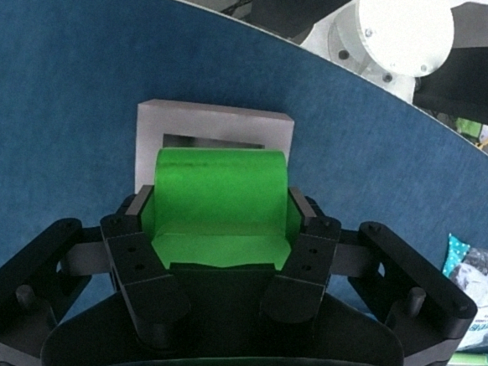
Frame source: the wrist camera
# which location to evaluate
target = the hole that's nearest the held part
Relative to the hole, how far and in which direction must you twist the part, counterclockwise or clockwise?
Twist it 5° clockwise.

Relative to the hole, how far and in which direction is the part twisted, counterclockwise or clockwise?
It's twisted 5° counterclockwise.

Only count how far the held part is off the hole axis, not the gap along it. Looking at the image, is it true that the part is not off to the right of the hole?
No

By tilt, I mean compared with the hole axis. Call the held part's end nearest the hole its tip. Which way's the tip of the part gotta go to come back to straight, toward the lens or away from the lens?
Toward

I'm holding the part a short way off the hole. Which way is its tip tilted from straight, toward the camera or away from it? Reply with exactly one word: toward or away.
away

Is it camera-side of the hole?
Yes.

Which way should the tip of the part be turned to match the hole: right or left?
Right
